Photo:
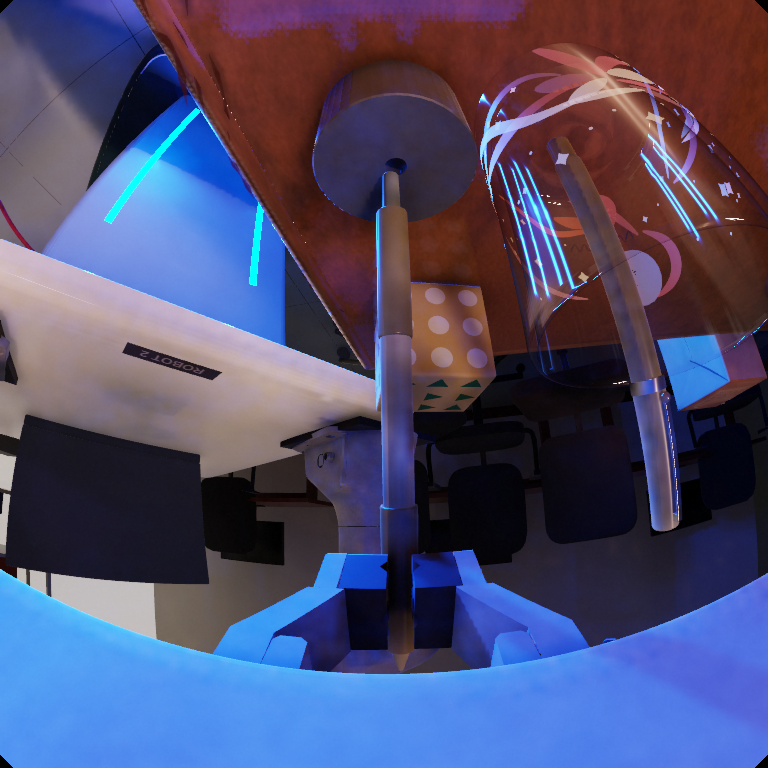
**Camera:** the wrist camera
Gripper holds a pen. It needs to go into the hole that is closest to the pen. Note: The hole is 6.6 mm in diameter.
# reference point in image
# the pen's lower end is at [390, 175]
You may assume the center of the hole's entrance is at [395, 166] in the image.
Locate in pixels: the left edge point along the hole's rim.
[384, 167]
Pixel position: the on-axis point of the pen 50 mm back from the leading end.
[395, 333]
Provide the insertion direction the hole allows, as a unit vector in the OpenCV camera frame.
[-0.03, -0.93, 0.38]
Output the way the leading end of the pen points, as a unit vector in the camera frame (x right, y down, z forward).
[-0.02, -0.99, 0.12]
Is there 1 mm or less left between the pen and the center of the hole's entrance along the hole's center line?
yes
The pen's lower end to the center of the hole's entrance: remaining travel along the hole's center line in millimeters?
0.9 mm
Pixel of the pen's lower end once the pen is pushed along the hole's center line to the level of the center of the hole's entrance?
[390, 173]
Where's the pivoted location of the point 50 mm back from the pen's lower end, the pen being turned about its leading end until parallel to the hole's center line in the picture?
[399, 310]
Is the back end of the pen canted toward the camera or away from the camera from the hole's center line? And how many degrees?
away, 15°
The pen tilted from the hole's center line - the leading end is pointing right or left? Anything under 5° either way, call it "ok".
ok
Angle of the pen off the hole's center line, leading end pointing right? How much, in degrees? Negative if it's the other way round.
2
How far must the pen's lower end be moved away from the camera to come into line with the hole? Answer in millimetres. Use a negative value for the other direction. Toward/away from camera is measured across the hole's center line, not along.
-2.5
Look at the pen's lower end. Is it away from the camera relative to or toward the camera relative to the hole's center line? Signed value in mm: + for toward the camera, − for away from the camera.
-2.5
